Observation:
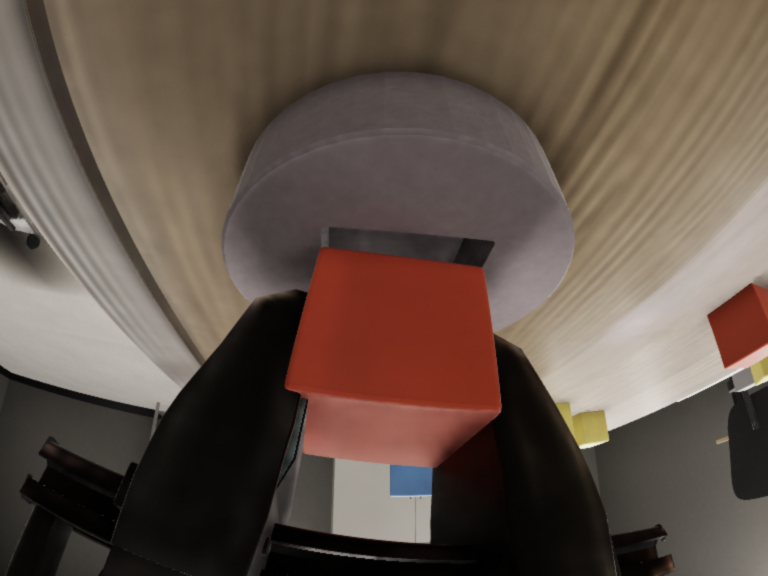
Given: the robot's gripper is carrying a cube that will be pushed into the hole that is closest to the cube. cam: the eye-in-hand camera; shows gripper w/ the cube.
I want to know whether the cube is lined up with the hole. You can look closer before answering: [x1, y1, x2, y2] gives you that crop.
[160, 150, 560, 550]
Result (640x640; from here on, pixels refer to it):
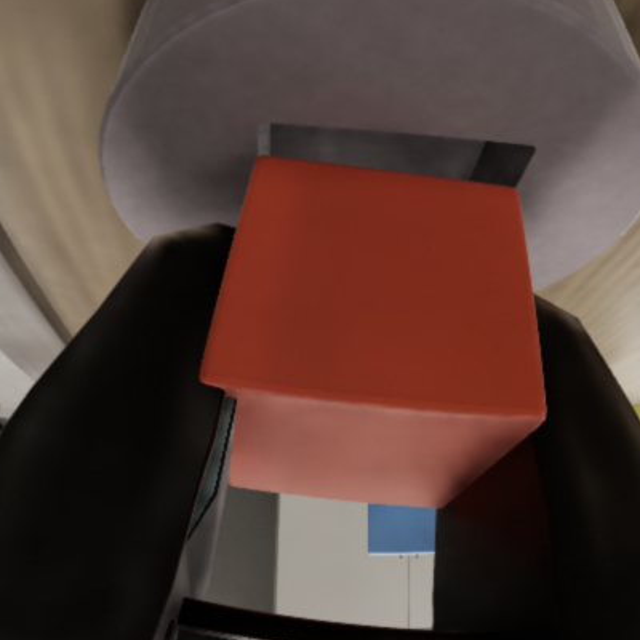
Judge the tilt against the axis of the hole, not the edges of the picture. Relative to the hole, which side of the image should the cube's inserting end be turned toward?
Left
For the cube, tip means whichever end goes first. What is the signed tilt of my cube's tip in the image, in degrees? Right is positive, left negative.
3°
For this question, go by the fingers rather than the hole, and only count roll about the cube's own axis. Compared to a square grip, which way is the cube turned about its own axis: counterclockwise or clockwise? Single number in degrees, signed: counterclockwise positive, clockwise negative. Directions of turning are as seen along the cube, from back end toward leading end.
6
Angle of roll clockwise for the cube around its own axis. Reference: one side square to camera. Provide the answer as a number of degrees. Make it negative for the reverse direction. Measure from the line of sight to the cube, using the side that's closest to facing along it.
4
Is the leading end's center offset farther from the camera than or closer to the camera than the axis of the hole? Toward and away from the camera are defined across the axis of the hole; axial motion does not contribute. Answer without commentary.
farther
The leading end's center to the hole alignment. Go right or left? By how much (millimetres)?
right, 1.1 mm
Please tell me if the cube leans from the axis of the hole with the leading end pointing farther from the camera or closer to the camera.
farther
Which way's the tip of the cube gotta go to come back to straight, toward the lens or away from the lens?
Toward
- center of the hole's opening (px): [382, 211]
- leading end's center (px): [374, 251]
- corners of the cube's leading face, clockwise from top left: [256, 151], [519, 184], [461, 325], [261, 301]
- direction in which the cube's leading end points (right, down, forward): [0.07, -0.73, 0.68]
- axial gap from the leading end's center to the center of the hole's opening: 5.2 mm
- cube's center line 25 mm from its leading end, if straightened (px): [375, 450]
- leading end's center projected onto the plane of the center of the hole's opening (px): [373, 216]
